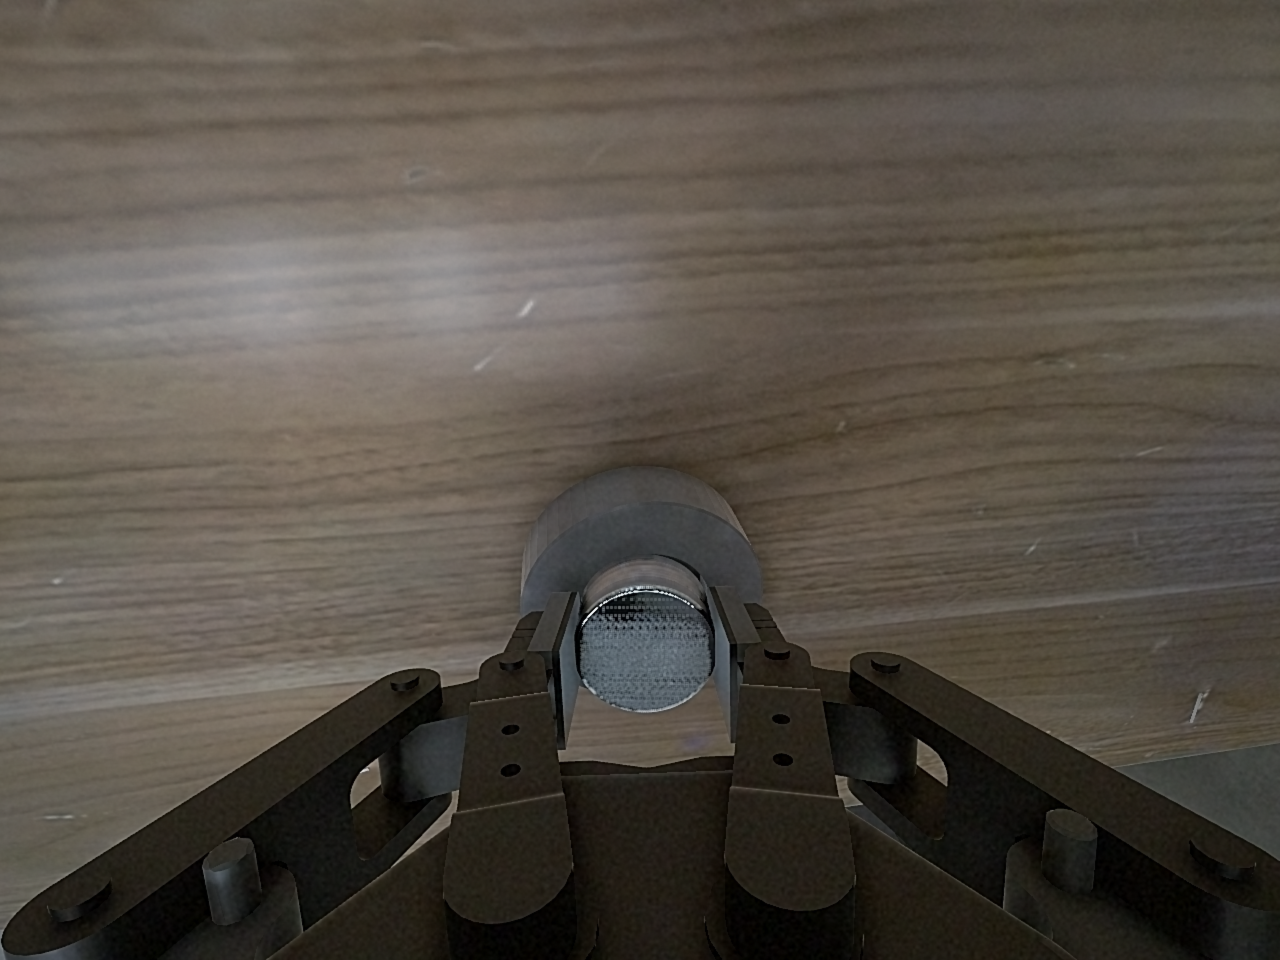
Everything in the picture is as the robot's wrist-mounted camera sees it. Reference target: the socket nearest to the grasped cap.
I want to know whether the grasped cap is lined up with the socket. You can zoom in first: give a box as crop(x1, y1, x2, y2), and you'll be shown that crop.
crop(520, 460, 770, 710)
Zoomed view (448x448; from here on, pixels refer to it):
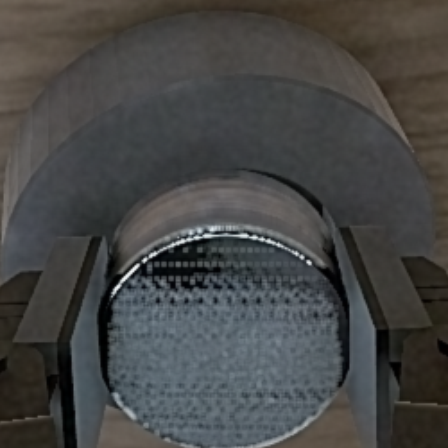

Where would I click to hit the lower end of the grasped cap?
(222, 276)

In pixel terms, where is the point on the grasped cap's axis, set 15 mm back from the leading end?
(224, 330)

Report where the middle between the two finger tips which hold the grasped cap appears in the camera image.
(223, 311)

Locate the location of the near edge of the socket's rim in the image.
(203, 172)

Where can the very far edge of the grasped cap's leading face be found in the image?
(242, 375)

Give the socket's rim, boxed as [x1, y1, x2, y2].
[106, 169, 338, 353]

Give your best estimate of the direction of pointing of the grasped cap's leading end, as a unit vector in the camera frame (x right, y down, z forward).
[-0.01, -0.29, 0.96]

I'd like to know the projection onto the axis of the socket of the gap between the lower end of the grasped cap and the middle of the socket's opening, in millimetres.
6 mm

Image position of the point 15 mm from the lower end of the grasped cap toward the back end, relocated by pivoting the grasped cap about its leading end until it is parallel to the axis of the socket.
(238, 348)

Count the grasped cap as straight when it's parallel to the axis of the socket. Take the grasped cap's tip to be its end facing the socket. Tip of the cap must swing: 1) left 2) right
1

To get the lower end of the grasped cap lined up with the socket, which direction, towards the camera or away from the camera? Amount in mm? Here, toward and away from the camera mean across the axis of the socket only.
Away, 4 mm

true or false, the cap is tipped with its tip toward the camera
false

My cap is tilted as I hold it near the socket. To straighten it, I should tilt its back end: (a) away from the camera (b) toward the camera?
a

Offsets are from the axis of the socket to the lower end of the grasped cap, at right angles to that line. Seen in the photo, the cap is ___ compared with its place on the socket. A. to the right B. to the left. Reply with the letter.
B

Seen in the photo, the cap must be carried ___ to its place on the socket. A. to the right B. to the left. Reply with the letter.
A
